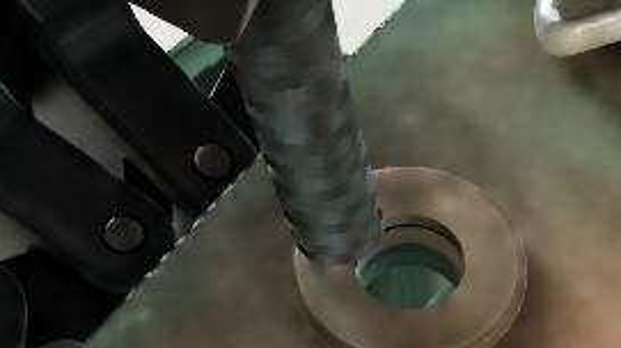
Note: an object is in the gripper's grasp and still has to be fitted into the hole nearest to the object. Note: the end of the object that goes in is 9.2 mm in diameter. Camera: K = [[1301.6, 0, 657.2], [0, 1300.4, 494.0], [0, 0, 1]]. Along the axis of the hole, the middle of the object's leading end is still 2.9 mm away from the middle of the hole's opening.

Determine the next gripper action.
Swing the object's top 7.7° right and 5.9° closer to the camera, pivoting on its bottom. Shift the object 6.7 mm right and 1.7 mm closer to the camera. Then slide it straight in.
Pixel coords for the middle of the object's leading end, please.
(340, 232)
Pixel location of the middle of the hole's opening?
(410, 262)
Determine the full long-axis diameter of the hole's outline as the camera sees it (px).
112 px
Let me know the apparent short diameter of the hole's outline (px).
95 px
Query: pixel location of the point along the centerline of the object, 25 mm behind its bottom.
(281, 44)
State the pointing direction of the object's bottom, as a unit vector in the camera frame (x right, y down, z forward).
[-0.03, 0.44, 0.90]
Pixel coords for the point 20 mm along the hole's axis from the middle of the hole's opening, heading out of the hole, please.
(409, 143)
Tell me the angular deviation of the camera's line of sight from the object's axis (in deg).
39.0°
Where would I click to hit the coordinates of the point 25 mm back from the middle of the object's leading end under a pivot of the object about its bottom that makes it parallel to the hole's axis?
(324, 67)
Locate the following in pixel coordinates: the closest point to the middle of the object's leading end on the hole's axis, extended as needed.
(410, 246)
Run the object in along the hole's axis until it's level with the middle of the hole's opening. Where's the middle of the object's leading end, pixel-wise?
(341, 248)
